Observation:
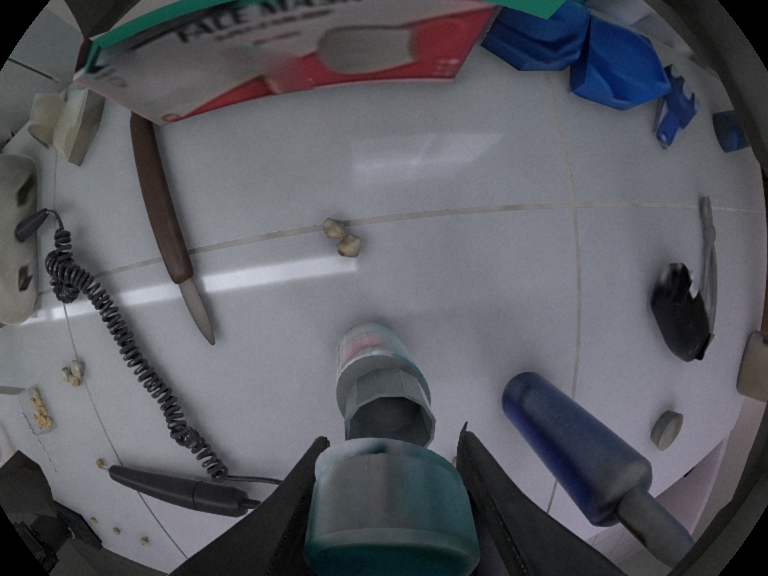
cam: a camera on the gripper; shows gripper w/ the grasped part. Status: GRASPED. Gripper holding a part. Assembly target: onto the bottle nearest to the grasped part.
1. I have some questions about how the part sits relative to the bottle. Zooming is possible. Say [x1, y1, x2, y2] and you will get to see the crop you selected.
[230, 246, 560, 576]
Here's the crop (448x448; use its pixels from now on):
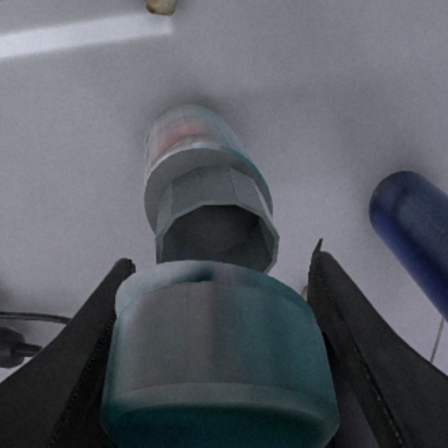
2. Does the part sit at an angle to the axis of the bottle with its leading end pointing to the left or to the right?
Right
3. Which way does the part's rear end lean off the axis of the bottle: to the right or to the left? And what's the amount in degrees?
Left, 7.8°
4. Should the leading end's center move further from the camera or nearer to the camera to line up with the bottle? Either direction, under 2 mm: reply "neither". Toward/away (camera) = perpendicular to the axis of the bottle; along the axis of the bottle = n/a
neither
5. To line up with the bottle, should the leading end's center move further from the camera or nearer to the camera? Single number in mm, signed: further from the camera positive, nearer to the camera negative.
0.9
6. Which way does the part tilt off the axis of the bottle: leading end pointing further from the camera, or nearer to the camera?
Nearer
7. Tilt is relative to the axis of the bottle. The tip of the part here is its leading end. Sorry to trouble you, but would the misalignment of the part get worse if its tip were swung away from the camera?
No
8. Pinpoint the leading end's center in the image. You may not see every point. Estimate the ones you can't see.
(216, 332)
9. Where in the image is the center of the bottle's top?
(217, 252)
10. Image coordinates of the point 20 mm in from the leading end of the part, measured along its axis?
(210, 427)
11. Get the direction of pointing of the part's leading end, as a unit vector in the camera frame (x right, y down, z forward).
[0.06, -0.33, 0.94]
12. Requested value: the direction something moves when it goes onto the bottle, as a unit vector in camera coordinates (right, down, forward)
[-0.06, -0.14, 0.99]
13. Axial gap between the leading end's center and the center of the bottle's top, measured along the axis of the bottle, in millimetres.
28.1 mm
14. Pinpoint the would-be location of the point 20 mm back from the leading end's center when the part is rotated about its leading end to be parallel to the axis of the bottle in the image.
(226, 417)
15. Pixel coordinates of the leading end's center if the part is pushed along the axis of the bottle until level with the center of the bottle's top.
(207, 251)
